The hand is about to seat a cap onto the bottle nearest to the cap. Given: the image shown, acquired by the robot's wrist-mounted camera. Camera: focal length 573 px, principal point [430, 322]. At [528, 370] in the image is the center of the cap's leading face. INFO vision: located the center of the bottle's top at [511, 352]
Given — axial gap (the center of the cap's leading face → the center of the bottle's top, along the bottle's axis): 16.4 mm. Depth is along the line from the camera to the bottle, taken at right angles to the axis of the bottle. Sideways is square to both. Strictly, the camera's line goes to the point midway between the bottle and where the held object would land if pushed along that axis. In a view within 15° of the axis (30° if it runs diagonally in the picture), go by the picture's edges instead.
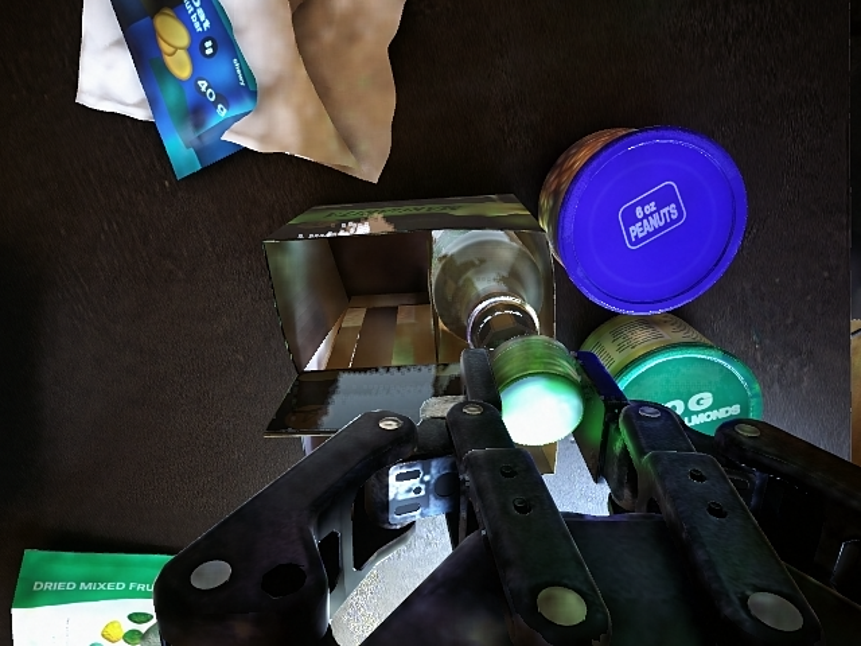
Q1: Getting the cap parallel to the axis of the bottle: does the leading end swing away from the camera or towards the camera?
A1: away
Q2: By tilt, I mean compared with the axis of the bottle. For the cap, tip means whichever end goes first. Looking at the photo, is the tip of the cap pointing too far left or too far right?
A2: It's pointing too far right.
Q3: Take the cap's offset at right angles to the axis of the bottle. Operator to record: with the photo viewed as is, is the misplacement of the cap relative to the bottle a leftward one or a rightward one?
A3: Rightward
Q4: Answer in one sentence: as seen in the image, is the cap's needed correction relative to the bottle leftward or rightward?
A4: Its needed correction is leftward.
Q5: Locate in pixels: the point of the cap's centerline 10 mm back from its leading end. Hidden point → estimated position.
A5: [533, 392]
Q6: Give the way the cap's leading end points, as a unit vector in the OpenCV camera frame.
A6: [0.00, -0.53, 0.85]
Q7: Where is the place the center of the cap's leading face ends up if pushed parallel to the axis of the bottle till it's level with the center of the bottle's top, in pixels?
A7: [519, 349]
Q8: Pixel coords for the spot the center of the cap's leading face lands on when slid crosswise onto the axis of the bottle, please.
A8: [519, 374]
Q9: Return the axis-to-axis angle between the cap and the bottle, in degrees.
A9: 12
